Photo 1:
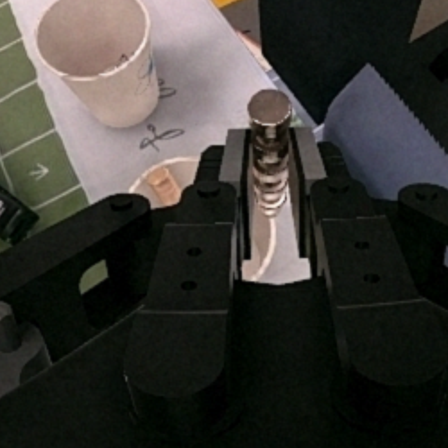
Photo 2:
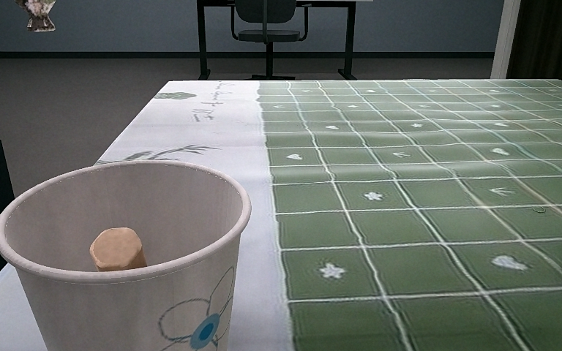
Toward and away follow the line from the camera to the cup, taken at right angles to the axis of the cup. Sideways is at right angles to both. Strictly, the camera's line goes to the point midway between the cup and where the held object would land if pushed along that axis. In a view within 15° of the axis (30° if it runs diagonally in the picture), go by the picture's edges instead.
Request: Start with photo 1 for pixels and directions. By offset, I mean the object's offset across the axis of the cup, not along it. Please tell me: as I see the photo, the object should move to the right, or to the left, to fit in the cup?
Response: To the left

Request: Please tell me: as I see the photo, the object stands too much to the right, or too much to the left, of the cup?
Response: Too much to the right

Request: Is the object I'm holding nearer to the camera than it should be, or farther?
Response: It's nearer than it should be.

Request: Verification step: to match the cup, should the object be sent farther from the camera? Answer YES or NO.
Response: YES

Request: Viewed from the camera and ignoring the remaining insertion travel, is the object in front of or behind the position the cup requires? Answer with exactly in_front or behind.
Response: in_front
